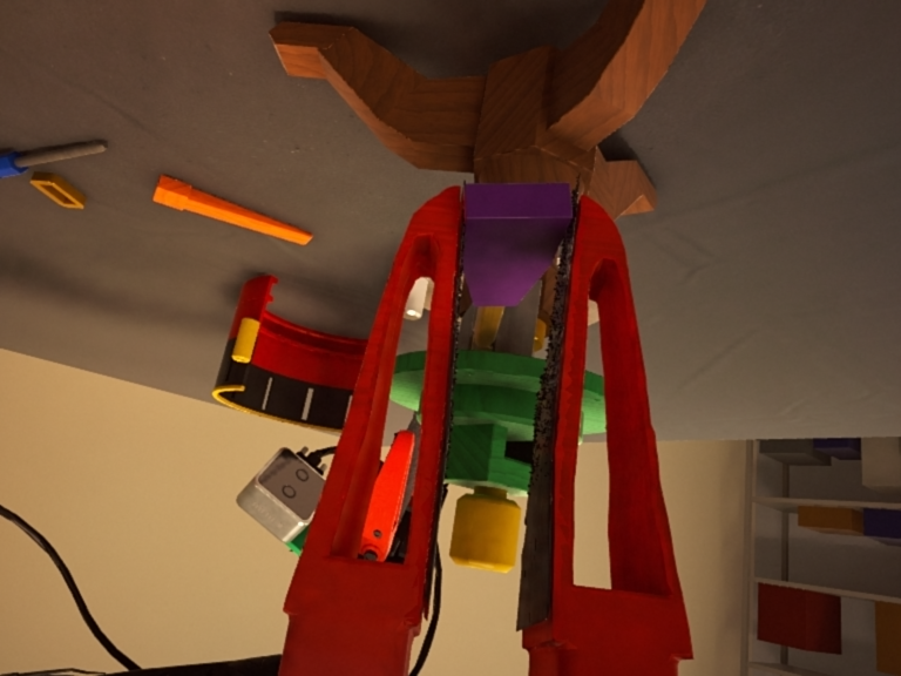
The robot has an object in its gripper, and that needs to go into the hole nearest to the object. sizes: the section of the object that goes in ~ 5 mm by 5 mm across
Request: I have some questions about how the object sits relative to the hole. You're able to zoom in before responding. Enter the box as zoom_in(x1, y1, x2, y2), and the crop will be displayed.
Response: zoom_in(430, 260, 550, 380)
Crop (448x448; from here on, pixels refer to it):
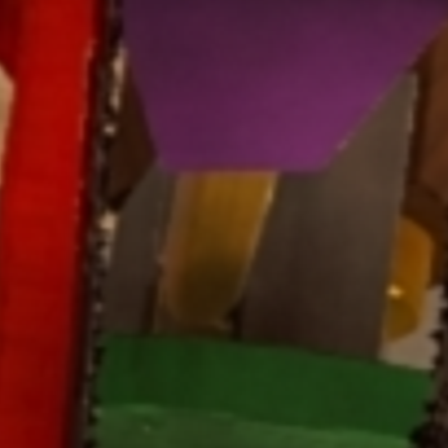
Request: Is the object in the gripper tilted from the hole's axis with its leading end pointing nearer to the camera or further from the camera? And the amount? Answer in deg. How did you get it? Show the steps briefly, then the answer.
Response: Leading end at x=197, y=293
30 mm back along its center line: x=234, y=146
If it were straight, that would be at x=188, y=129
The difference has a component of 18.4 px nearer to the camera
At about 16.25 px/mm, that's 18.4 / 16.25 = 1.1 mm
Its back end leans asin(1.1 / 30) = 2° that way, so its leading end points further from the camera
Answer: further, 2°
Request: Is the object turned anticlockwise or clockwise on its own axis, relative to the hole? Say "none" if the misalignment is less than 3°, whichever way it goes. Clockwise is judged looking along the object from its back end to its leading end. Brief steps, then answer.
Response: Across its leading end, its midline runs from x=168, y=293 to x=225, y=293
Matched to the hole, that would run from x=169, y=289 to x=224, y=298
So it's rolled about 10° anticlockwise
Answer: anticlockwise
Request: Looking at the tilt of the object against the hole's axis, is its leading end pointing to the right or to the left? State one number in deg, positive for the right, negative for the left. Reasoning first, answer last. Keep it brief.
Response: Leading end at x=197, y=293
30 mm back along its center line: x=234, y=146
If it were straight, that would be at x=188, y=129
The difference has a component of 45.3 px to the right
At about 17.51 px/mm, that's 45.3 / 17.51 = 2.6 mm
Its back end leans asin(2.6 / 30) = 5° that way, so its leading end points to the left
Answer: -5
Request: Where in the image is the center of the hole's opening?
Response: x=194, y=306
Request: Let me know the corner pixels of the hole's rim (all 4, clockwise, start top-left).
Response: x=159, y=261, x=241, y=272, x=229, y=351, x=146, y=340
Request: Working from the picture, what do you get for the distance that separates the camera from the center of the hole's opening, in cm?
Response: 17.2 cm
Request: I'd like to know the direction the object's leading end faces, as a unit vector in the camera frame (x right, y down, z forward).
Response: [-0.02, 0.28, 0.96]
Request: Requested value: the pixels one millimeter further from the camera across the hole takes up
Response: 13.5
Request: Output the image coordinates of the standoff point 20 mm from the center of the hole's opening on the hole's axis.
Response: x=188, y=208
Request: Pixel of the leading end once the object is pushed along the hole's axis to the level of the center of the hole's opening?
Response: x=197, y=309
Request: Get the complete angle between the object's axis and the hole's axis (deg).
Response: 5°
